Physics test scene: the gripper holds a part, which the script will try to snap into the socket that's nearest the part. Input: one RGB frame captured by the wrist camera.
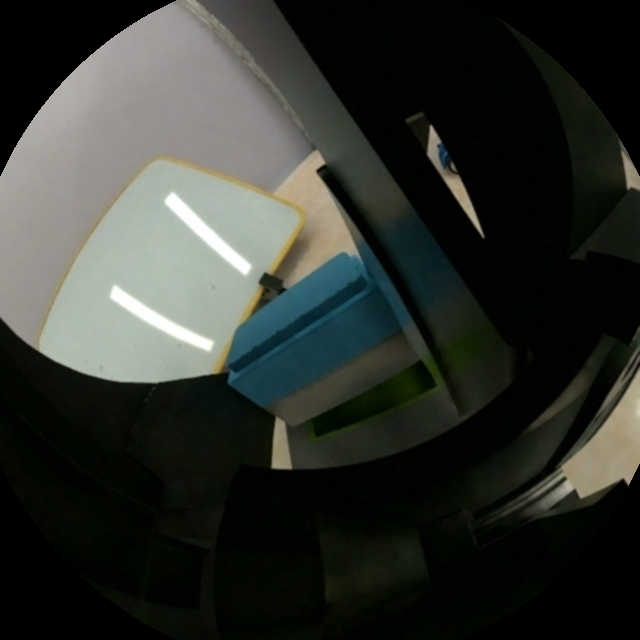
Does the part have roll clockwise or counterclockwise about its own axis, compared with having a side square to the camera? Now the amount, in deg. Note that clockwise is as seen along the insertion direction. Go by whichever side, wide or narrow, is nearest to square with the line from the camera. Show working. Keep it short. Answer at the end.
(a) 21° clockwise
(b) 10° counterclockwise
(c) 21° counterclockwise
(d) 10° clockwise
Across its leading end, its midline runs from [291, 400] to [406, 335]
Square to the camera, that would run from [295, 417] to [393, 323]
So it's rolled about 21° clockwise
Final answer: a

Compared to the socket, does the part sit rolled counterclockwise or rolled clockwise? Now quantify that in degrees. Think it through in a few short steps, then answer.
Across its leading end, its midline runs from [291, 400] to [406, 335]
Matched to the socket, that would run from [291, 397] to [408, 338]
So it's rolled about 4° counterclockwise
Final answer: Counterclockwise, 4°

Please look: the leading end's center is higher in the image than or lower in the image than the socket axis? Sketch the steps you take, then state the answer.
Leading end at [345, 371], socket at [363, 385]
Gap along the axis ≈ 13.4 mm
Pushed straight in, it lands at [357, 380]
Its miss has a component of 7.0 px toward the top of the picture
Scale that way ≈ 1.88 px/mm
Offset = 7.0 / 1.88 = 3.7 mm
Final answer: Higher

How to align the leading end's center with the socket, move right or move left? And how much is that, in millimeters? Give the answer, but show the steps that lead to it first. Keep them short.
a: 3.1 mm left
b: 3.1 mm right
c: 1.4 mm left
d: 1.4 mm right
Leading end at [345, 371], socket at [363, 385]
Gap along the axis ≈ 13.4 mm
Pushed straight in, it lands at [357, 380]
Its miss has a component of 5.8 px left
Scale that way ≈ 1.9 px/mm
Offset = 5.8 / 1.9 = 3.1 mm
Final answer: b

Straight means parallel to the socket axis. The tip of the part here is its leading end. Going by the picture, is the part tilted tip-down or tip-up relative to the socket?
tip-down

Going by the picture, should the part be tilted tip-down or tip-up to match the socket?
tip-up

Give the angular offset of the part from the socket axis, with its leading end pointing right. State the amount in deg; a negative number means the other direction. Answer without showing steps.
4

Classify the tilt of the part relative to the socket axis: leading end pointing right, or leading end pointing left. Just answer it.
Right

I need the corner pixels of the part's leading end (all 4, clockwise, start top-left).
[290, 378], [394, 316], [421, 359], [292, 427]

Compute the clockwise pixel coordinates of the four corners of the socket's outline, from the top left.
[305, 383], [409, 329], [437, 385], [315, 437]

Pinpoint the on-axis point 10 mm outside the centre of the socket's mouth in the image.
[355, 380]

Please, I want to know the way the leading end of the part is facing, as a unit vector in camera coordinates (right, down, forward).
[0.57, 0.66, 0.49]

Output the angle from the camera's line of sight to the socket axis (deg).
28°

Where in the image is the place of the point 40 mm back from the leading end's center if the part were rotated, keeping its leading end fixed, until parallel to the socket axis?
[291, 331]

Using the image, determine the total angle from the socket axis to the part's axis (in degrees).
15°
